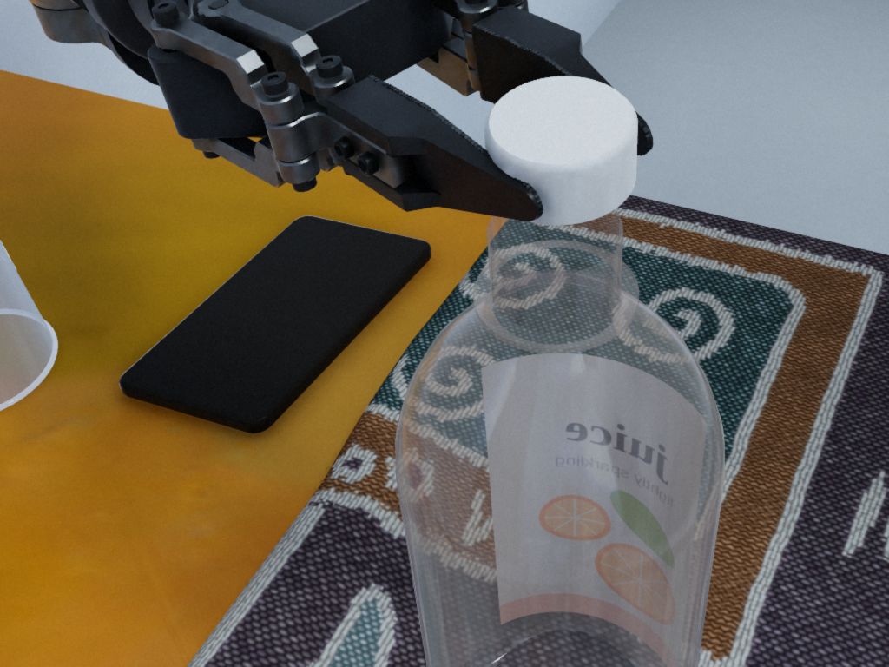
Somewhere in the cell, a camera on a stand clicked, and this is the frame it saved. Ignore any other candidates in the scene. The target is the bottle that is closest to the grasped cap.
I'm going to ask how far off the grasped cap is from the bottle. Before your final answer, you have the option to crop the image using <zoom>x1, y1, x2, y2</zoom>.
<zoom>330, 0, 710, 380</zoom>
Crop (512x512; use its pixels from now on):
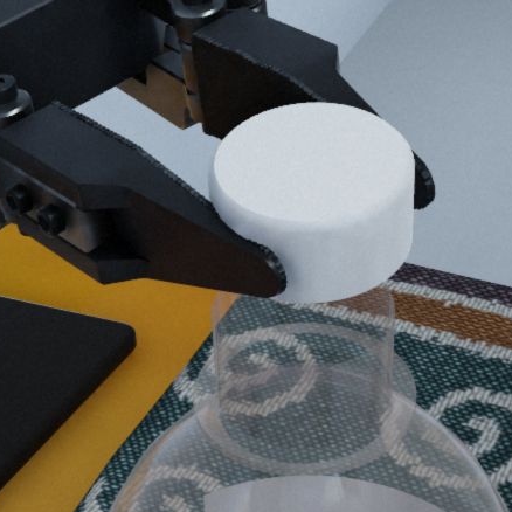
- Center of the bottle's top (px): (302, 387)
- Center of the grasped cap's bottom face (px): (312, 235)
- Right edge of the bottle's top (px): (415, 385)
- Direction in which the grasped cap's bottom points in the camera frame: [0.10, 0.67, 0.74]
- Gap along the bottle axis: 0.0202 m
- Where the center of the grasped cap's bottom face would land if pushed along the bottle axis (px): (313, 332)
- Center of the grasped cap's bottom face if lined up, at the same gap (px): (300, 290)
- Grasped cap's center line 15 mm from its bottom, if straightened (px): (311, 157)
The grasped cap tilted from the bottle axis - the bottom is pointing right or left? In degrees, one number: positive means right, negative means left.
+1
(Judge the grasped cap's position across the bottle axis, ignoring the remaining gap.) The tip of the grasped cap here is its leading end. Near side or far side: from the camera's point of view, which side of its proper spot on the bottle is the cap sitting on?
Far side
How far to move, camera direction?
14.6 mm toward the camera.
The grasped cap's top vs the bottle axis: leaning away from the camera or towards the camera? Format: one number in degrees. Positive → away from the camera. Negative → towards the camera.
-5
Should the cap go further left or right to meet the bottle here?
left
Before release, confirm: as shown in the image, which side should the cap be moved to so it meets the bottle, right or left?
Left
